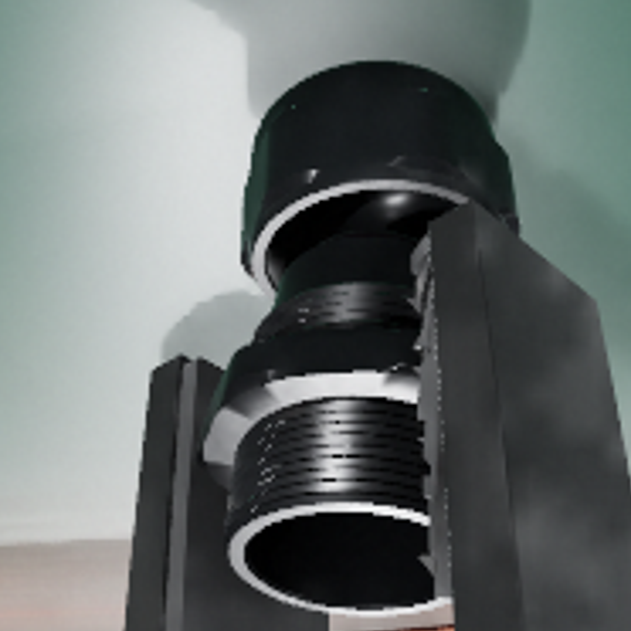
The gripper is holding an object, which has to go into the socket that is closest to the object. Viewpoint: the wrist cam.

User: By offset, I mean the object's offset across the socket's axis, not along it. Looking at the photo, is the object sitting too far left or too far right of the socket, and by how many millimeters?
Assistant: Too far left, 0.9 mm
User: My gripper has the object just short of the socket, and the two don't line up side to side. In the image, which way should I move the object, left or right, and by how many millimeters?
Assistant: Right, 0.9 mm
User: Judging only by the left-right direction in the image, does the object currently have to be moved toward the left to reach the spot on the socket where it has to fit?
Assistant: No
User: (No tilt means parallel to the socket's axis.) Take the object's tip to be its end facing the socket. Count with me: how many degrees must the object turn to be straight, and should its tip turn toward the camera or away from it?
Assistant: 5.6 degrees, toward the camera.
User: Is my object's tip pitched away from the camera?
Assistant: Yes.
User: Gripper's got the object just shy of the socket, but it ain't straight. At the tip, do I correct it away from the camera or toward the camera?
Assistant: Toward
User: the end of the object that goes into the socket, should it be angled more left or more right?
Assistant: left
